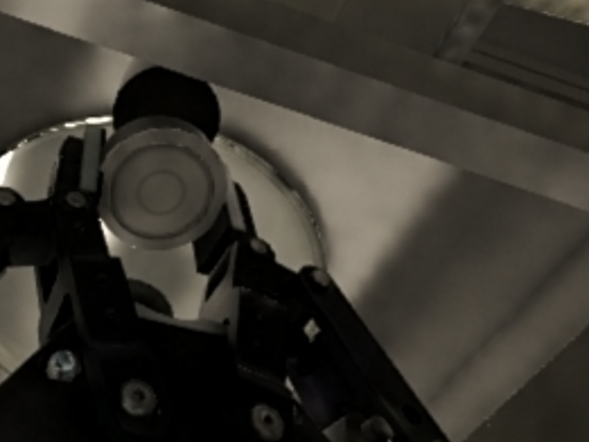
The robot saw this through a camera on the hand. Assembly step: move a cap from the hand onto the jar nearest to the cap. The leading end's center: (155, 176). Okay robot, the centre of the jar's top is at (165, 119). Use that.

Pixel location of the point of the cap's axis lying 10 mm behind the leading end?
(159, 189)
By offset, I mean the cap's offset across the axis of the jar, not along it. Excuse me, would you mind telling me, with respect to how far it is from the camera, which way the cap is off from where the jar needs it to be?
Too far from the camera
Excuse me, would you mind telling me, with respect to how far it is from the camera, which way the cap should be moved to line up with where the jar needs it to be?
Nearer the camera
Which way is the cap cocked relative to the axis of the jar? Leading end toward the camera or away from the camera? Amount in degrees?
away, 3.9°
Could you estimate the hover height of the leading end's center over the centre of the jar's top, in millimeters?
33 mm
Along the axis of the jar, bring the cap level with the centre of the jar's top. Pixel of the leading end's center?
(158, 138)
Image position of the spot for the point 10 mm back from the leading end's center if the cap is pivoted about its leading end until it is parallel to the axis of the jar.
(154, 191)
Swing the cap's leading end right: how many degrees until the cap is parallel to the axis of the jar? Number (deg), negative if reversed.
9.5
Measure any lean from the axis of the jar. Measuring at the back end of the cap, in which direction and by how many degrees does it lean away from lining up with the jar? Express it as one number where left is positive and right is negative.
-9.5°
